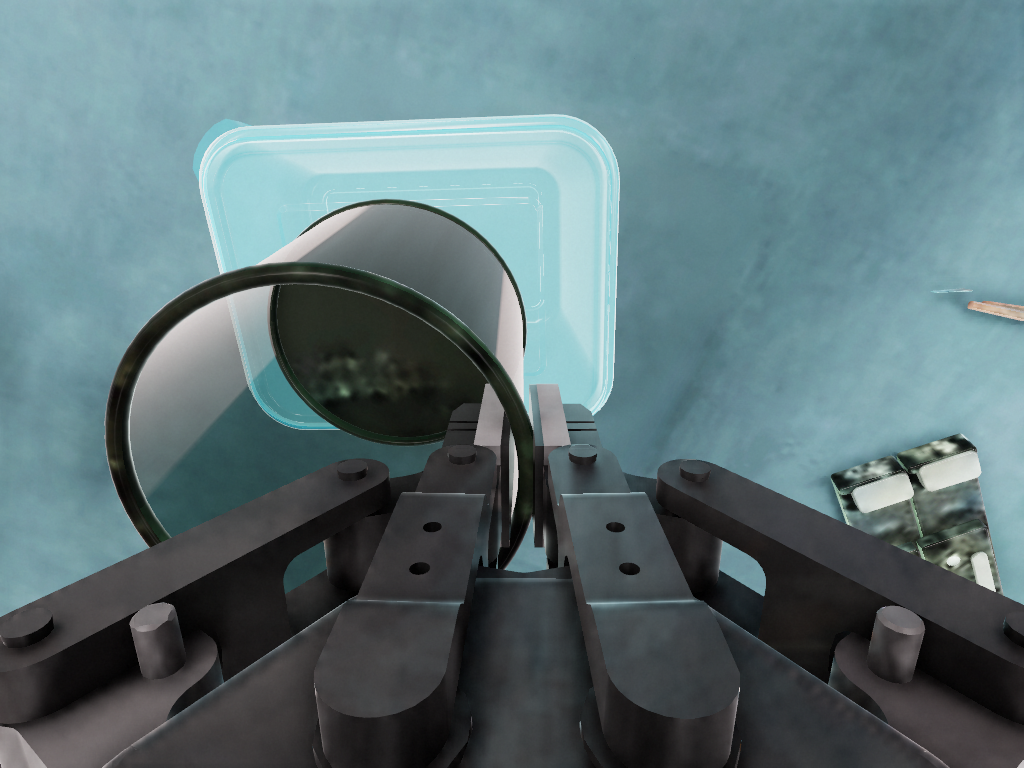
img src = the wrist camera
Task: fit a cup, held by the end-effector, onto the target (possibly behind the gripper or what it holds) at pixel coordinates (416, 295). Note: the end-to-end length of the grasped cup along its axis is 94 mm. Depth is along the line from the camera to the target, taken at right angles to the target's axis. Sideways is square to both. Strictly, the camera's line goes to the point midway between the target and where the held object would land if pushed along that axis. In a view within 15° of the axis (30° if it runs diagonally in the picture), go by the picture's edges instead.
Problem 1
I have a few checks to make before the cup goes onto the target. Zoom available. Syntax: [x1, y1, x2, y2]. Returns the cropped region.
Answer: [210, 0, 760, 550]
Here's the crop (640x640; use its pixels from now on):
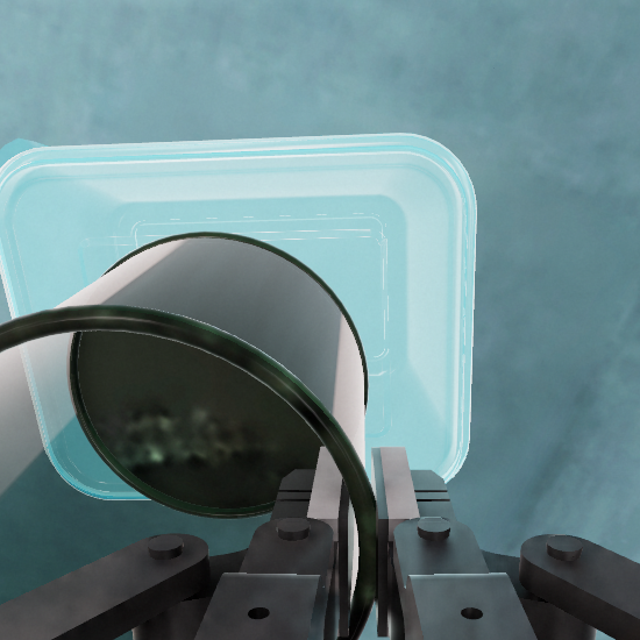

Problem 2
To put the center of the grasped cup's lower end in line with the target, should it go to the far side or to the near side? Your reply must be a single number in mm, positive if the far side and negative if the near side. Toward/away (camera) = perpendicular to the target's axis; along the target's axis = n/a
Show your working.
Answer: Leading end at [219, 383], target at [239, 344]
Gap along the axis ≈ 21.8 mm
Pushed straight on, it lands at [233, 356]
Its miss has a component of 13.4 px to the far side
Scale that way ≈ 2.97 px/mm
Offset = 13.4 / 2.97 = 4.5 mm
Final answer: -4.5

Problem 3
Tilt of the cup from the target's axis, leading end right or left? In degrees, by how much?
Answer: 0°

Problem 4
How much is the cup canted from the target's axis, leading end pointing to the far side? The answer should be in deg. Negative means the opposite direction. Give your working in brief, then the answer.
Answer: Leading end at [219, 383]
50 mm back along its center line: [181, 455]
If it were straight, that would be at [175, 467]
The difference has a component of 13.3 px to the near side
At about 3.72 px/mm, that's 13.3 / 3.72 = 3.6 mm
Its back end leans asin(3.6 / 50) = 4° that way, so its leading end points to the far side
Final answer: 4
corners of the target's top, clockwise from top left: [74, 240], [385, 230], [390, 438], [115, 441]
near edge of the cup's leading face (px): [288, 251]
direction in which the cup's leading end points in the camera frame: [0.02, -0.40, 0.92]
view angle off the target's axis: 23°
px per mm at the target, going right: 3.3
